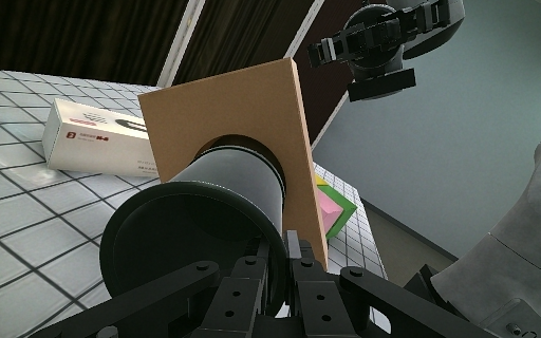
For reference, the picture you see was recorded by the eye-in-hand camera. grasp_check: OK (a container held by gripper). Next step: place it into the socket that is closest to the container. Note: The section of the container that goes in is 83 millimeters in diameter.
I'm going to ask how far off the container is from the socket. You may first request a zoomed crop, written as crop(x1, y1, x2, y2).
crop(130, 100, 330, 300)
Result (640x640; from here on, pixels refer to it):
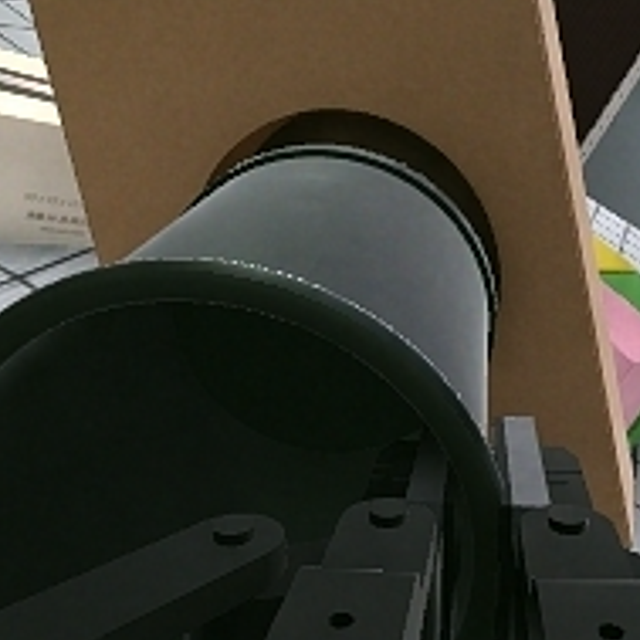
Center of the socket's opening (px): x=339, y=273
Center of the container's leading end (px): x=328, y=308
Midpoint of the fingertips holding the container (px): x=478, y=486
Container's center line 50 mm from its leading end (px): x=281, y=405
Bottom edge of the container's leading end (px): x=335, y=456
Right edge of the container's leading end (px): x=496, y=309
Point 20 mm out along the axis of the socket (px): x=311, y=295
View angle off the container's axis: 24.6°
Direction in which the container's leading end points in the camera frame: [0.05, -0.28, 0.96]
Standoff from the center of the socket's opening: 12.4 mm
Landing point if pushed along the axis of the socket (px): x=345, y=293
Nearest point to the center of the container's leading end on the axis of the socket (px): x=322, y=286
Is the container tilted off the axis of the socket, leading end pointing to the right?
No
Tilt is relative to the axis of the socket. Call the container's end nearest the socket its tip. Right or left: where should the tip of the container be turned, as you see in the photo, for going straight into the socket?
right
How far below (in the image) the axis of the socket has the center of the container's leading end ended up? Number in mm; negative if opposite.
5.5
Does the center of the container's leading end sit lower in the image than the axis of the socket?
Yes
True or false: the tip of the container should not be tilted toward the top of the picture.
True
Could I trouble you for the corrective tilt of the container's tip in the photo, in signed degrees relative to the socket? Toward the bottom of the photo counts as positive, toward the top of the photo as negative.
+3.9°
